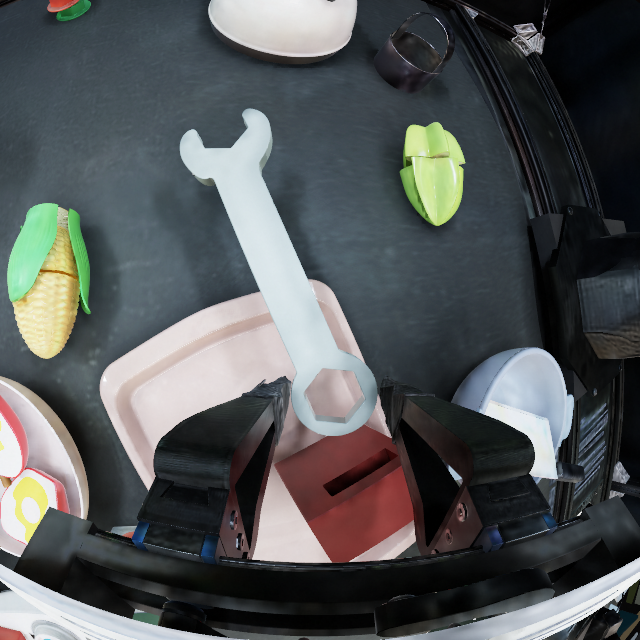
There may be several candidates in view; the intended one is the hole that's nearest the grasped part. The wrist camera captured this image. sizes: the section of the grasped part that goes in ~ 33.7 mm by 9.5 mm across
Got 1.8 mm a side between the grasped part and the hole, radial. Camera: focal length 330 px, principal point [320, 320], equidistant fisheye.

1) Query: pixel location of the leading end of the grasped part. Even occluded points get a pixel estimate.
[350, 429]

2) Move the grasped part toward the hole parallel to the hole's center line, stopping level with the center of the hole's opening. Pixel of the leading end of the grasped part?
[367, 468]

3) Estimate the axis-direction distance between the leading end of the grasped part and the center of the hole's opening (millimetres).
23.2

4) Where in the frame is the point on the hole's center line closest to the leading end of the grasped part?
[342, 432]

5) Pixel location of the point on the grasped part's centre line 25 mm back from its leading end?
[328, 380]

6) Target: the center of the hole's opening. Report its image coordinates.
[360, 471]

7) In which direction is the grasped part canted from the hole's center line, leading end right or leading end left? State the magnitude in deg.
1 deg right

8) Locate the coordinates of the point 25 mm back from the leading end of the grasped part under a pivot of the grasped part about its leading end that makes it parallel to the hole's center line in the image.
[329, 381]

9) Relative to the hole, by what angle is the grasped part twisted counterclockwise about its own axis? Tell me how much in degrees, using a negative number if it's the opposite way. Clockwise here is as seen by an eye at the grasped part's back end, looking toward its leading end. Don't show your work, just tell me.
-17

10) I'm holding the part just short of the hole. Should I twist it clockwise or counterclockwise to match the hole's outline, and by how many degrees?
Counterclockwise, 17 degrees.

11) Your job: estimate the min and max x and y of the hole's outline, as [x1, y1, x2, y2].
[322, 447, 398, 496]

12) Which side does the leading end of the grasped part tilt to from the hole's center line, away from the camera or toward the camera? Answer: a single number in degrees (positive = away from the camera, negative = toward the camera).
-3

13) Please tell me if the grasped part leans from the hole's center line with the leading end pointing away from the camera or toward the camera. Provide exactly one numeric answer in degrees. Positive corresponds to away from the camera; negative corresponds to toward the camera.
-3
